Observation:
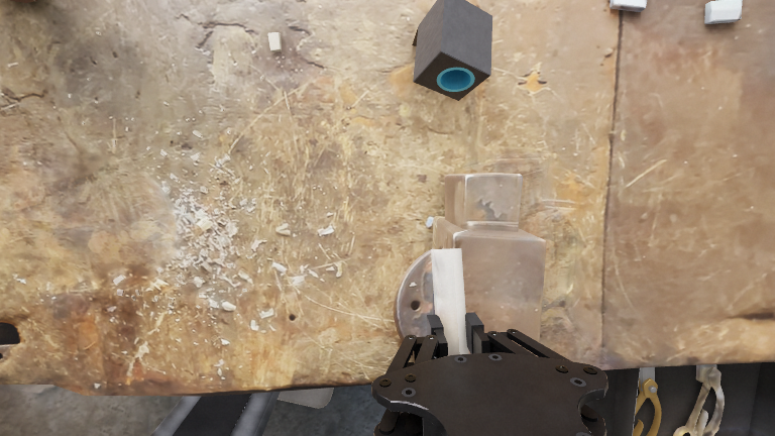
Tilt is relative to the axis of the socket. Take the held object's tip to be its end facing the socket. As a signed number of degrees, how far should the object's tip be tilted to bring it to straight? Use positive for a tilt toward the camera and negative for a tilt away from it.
-12°

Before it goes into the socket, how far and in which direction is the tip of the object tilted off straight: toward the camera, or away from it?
12° toward the camera

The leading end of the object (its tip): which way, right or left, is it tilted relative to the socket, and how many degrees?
Left, 7°
